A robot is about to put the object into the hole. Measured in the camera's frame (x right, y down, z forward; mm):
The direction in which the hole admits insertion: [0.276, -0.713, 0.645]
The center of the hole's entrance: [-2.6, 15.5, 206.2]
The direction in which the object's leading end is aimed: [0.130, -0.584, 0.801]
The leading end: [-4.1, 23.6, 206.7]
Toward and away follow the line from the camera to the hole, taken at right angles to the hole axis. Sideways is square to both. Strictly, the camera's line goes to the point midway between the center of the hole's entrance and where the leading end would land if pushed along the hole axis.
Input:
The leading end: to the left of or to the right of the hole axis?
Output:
right

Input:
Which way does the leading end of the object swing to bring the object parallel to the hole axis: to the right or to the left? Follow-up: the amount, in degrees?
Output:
5° right

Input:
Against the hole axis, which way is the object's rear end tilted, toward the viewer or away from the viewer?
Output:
toward

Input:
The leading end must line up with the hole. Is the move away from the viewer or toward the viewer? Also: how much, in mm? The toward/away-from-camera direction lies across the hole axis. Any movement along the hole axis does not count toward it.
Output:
5.6 mm toward
